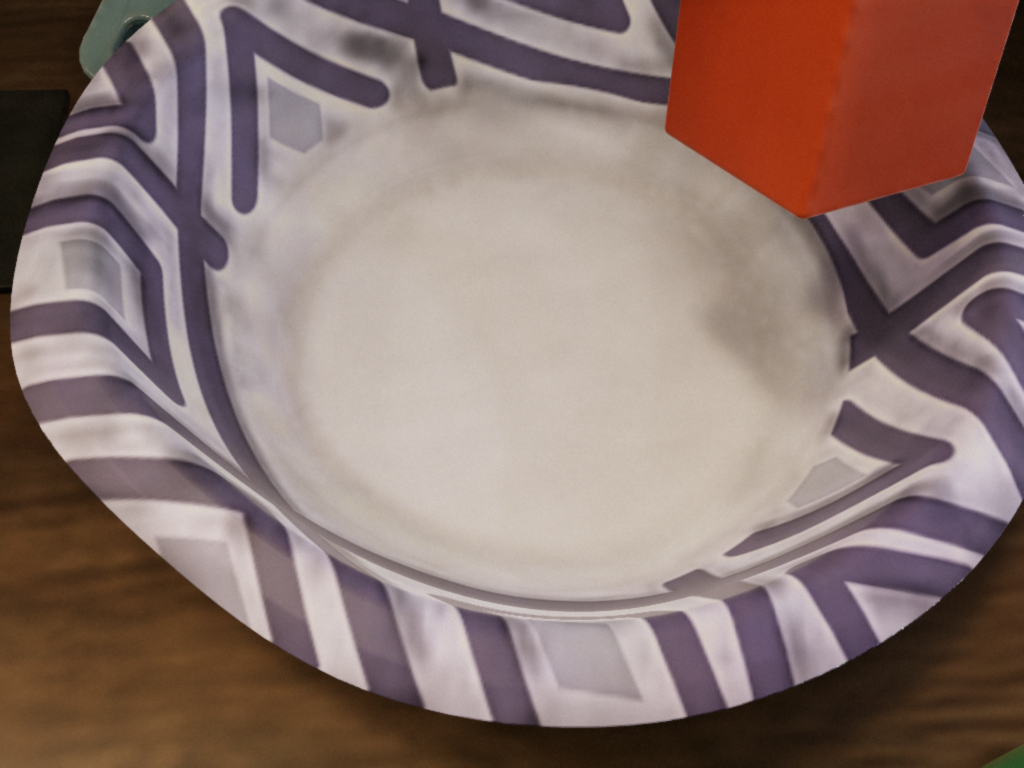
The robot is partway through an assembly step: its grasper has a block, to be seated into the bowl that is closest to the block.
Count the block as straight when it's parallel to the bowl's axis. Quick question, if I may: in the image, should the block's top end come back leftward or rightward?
It should come back 7° rightward.
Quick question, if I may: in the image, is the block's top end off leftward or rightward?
It is off 7° leftward.
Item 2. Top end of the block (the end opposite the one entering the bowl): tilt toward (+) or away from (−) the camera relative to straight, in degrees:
-19°
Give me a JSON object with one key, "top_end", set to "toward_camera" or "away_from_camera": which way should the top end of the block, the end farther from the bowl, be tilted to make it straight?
{"top_end": "toward_camera"}
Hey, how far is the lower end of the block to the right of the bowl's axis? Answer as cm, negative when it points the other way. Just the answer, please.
+3.3
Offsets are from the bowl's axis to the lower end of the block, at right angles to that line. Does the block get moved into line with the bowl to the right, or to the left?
left
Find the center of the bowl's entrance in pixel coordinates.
[555, 200]
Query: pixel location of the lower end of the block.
[809, 155]
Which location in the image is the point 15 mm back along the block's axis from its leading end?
[832, 48]
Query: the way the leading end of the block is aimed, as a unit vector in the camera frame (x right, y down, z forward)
[-0.03, 0.80, 0.60]
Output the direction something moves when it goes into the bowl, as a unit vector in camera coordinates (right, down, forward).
[-0.06, 0.54, 0.84]
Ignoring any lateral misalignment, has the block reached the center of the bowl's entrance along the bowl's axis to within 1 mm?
No
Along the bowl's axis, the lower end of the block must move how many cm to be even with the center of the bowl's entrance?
1.3 cm
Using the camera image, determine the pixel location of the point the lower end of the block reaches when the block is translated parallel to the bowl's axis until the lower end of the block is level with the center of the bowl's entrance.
[784, 217]
